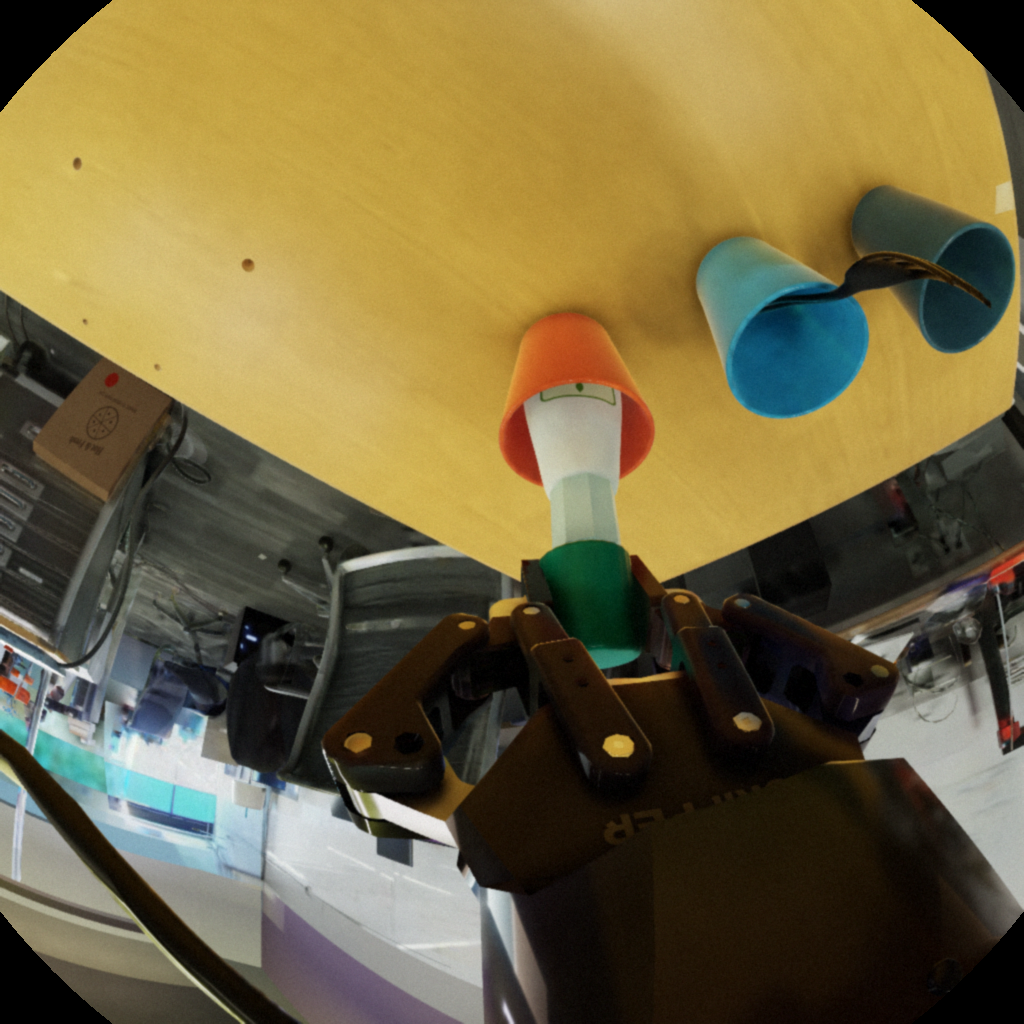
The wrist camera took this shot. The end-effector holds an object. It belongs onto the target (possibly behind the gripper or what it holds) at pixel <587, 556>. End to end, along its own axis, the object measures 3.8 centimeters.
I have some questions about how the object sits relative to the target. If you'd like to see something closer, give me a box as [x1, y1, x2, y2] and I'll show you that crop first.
[450, 420, 690, 660]
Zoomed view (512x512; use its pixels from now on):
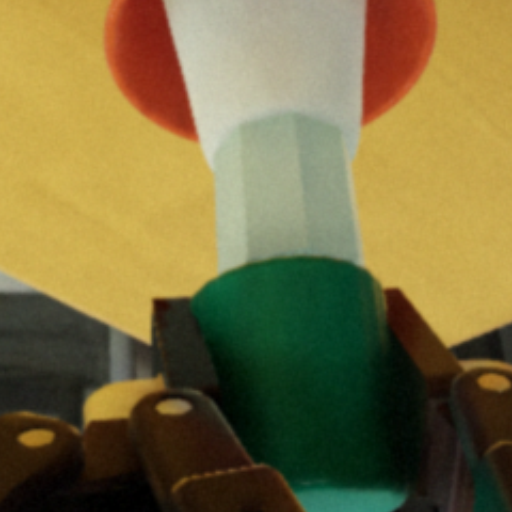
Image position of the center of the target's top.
(294, 290)
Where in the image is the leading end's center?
(284, 299)
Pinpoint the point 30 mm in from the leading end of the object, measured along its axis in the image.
(302, 465)
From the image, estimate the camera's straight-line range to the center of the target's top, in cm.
18.3 cm
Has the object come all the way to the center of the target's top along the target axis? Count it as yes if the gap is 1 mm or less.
No
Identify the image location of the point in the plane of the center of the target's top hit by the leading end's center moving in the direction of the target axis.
(280, 253)
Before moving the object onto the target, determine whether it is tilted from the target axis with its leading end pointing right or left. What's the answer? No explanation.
Left
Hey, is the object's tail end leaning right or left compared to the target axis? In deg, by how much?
Right, 1.7°
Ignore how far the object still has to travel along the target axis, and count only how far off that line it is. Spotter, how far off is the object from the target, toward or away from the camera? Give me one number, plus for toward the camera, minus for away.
+13.3 mm
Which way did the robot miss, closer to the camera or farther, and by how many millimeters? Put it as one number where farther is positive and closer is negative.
-13.3 mm
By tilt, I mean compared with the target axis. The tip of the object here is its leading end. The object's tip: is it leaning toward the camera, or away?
toward
